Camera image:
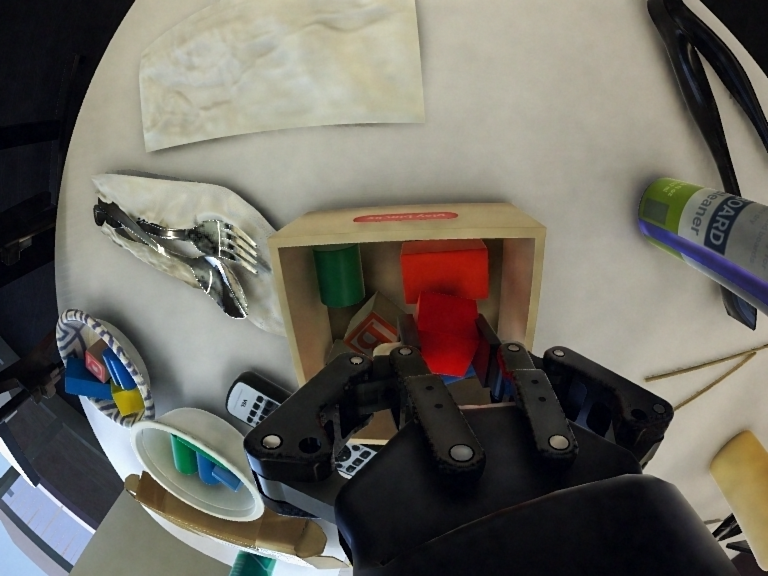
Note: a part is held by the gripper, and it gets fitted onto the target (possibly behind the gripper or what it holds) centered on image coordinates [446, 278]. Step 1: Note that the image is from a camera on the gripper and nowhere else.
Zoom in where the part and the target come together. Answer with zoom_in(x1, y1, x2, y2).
zoom_in(350, 240, 520, 410)
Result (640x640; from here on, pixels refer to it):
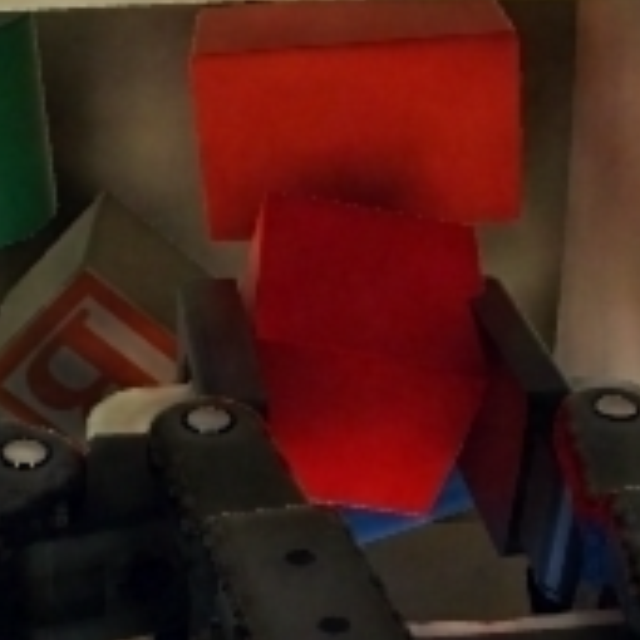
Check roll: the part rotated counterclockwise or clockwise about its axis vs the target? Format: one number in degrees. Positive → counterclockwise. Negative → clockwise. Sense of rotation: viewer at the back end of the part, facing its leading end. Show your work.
Across its leading end, its midline runs from (246, 264) to (448, 299)
Matched to the target, that would run from (245, 285) to (452, 278)
So it's rolled about 16° clockwise
Final answer: -16
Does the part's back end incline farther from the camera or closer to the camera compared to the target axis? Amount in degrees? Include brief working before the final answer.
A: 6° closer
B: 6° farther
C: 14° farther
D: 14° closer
If it were straight, the part would be seen about 28° from end-on
It's seen about 42° from end-on
Its back end leans 42 - 28 = 14° farther from the camera, so its leading end points closer to the camera
Final answer: C
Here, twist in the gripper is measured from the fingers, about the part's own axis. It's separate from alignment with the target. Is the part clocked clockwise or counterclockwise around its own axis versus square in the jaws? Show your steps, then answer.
Across its leading end, its midline runs from (246, 264) to (448, 299)
Square in the fingers, that would run from (244, 272) to (451, 291)
So it's rolled about 6° clockwise
Final answer: Clockwise
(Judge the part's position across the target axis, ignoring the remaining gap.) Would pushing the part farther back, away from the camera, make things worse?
Yes
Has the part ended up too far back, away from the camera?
Yes
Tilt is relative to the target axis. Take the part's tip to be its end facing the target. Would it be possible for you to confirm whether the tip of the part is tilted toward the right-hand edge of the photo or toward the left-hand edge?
It is tilted toward the right-hand edge.
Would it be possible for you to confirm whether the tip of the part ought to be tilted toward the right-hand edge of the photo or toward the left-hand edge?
It ought to be tilted toward the left-hand edge.
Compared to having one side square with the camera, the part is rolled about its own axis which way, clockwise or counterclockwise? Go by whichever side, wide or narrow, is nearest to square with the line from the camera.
Clockwise
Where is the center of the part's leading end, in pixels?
(348, 282)
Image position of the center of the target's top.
(361, 144)
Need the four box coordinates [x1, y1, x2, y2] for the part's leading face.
[228, 186, 477, 367]
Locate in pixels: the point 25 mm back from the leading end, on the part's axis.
(348, 413)
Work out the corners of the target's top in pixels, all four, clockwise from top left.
(187, 61), (521, 34), (523, 223), (208, 247)
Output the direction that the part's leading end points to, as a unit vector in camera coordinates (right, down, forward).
[0.13, -0.61, 0.78]
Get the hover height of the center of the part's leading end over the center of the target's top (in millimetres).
10.1 mm
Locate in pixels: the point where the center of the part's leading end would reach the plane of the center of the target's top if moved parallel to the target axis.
(344, 250)
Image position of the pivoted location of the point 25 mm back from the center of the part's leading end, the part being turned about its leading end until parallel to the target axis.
(359, 374)
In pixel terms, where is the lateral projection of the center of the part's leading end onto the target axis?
(366, 171)
